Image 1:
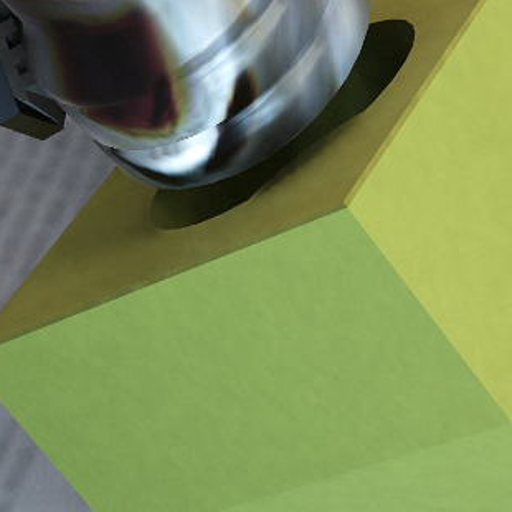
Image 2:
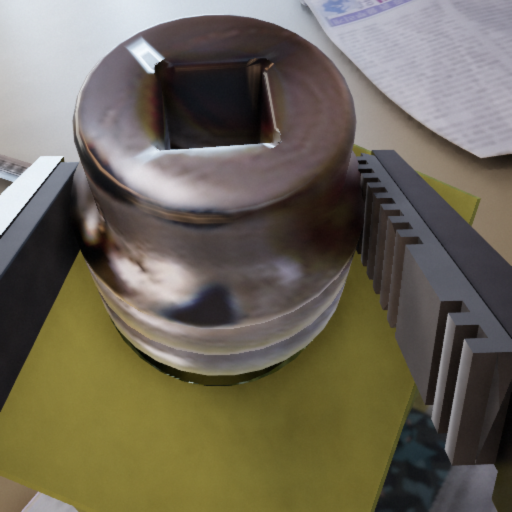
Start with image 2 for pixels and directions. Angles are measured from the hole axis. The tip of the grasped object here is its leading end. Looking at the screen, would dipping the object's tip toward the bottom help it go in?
No

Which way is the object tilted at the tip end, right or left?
Right

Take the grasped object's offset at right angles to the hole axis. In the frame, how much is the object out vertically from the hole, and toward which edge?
0.8 mm, toward the bottom edge

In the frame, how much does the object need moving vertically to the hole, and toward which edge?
0.8 mm, toward the top edge

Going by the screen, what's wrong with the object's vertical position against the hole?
It's low
